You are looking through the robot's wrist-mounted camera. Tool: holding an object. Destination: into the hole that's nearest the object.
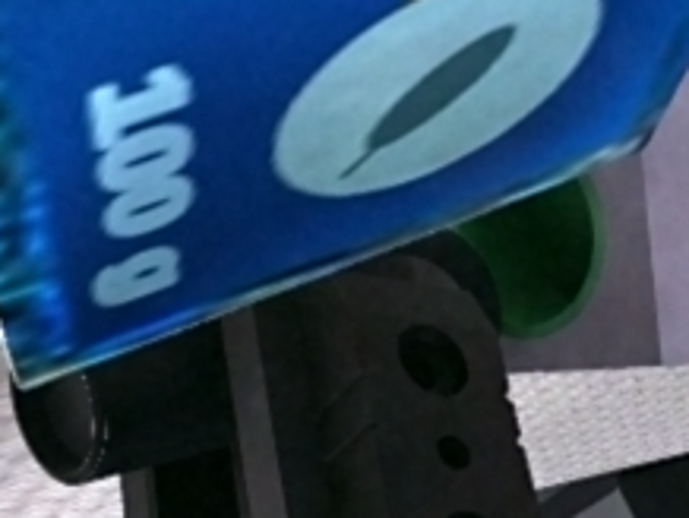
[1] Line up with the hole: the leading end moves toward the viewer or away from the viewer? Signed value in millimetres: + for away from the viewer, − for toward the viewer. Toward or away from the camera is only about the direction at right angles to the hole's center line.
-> -7.2
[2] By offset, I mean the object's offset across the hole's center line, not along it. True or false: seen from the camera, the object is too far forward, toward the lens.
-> False
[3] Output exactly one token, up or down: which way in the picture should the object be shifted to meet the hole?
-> up
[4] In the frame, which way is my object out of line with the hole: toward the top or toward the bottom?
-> bottom
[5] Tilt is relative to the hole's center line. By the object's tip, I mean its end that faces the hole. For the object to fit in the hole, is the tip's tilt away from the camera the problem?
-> No
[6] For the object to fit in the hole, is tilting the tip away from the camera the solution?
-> Yes
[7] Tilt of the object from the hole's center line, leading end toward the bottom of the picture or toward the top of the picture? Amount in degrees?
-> up, 5°
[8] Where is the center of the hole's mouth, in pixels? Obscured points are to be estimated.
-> (519, 235)
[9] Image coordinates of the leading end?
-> (443, 306)
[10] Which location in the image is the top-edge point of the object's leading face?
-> (430, 224)
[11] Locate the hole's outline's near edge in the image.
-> (593, 226)
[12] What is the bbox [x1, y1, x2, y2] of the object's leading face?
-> [387, 224, 504, 387]
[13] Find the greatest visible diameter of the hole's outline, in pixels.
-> 182 px
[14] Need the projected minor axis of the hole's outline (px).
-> 142 px
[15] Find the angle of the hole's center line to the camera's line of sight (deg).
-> 39°
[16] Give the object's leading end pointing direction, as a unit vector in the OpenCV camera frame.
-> [0.75, -0.20, 0.63]
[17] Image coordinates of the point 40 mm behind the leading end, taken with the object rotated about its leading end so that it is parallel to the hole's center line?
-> (111, 349)
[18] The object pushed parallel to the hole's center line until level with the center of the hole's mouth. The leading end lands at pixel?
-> (468, 303)
